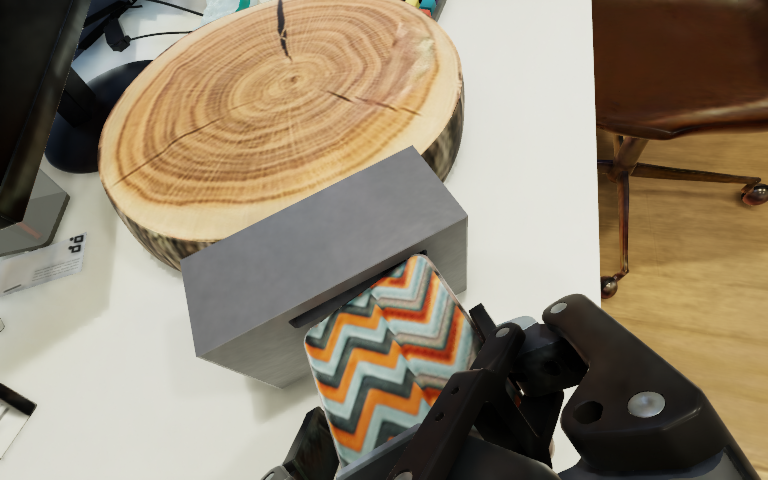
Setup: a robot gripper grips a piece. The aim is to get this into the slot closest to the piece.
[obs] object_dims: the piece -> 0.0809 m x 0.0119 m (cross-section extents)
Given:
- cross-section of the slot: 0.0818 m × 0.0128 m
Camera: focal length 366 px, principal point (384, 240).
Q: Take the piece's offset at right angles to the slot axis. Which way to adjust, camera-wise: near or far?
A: Near.
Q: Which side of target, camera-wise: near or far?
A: Far.
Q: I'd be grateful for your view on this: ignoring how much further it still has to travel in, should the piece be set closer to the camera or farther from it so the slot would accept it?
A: closer
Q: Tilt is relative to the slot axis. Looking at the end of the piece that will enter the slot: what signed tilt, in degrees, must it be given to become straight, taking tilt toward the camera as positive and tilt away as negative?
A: 7°
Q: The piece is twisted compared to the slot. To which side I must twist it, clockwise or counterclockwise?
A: Clockwise
